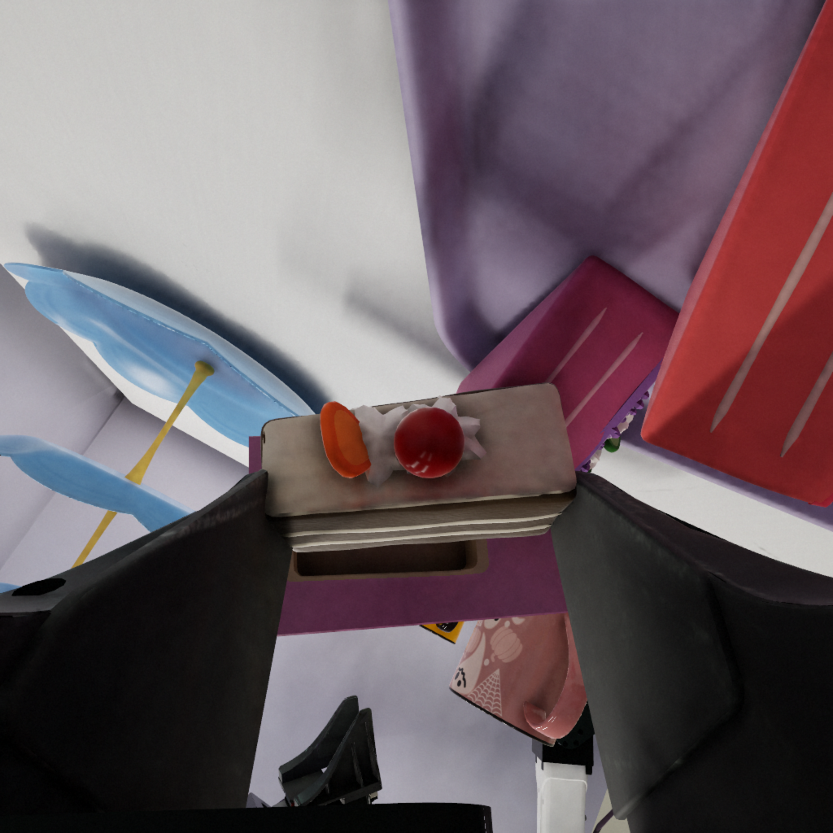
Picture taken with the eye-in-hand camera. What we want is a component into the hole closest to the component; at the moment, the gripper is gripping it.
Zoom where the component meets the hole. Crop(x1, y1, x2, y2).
crop(150, 260, 600, 710)
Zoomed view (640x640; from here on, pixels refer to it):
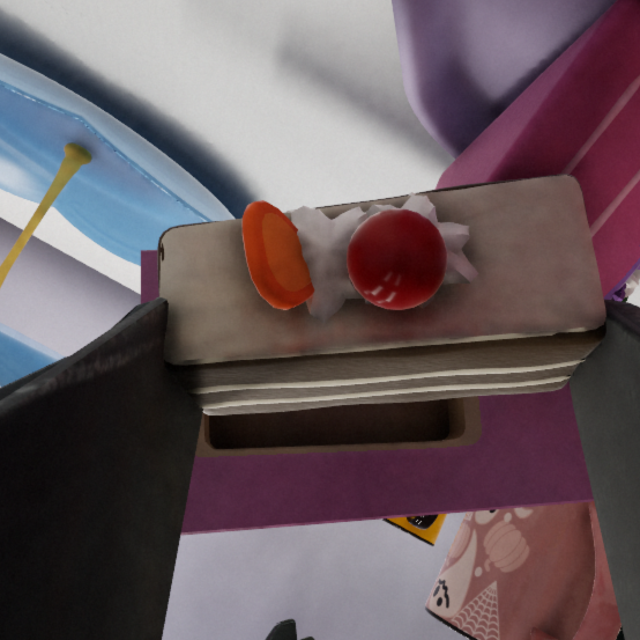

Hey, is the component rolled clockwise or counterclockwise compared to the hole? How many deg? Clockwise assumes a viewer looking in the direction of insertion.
Counterclockwise, 1 degree

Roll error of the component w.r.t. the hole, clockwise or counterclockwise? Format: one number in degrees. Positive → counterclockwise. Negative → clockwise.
1

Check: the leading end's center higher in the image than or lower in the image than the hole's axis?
Higher

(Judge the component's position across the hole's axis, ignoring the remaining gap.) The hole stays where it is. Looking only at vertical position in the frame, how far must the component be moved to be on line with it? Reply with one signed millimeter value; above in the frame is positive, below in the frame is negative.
-4 mm

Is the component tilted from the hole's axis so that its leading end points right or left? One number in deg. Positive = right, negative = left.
7

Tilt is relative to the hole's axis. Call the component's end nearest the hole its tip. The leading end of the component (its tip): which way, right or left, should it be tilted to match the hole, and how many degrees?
Left, 7°

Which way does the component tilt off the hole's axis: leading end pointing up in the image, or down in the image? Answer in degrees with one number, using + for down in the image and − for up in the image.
8

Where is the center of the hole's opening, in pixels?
(335, 390)

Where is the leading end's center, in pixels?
(377, 336)

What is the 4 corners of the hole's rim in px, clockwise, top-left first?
(202, 340), (456, 327), (466, 438), (204, 456)

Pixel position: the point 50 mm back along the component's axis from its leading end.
(378, 230)

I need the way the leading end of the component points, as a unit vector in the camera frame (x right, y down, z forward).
[-0.01, 0.40, 0.92]

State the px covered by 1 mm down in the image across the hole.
3.9

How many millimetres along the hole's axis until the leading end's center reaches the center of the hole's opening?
Can't tell exactly from nearly end-on: about 50 to 74 mm. A look from the side would help.

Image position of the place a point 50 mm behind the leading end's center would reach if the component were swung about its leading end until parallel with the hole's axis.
(424, 282)

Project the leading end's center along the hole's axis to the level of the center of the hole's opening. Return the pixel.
(344, 374)
